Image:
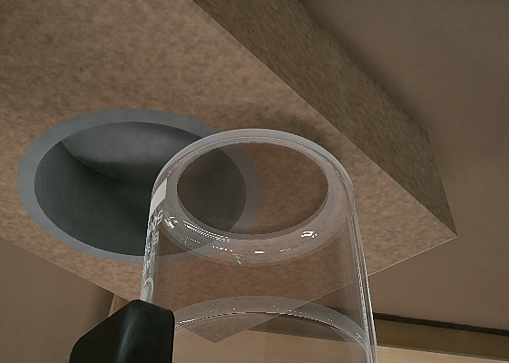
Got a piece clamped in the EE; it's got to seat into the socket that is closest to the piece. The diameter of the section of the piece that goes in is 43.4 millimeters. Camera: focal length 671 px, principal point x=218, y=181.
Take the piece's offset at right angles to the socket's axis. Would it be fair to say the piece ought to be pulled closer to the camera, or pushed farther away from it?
pushed
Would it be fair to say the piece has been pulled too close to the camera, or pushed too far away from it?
pulled
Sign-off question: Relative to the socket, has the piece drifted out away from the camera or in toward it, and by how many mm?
In toward the camera, 4.2 mm
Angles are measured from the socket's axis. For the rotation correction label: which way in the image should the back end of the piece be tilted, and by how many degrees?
Right, 2°
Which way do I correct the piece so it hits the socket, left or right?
left
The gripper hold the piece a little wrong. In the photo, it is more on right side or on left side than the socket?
Right side
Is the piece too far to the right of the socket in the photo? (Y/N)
Y
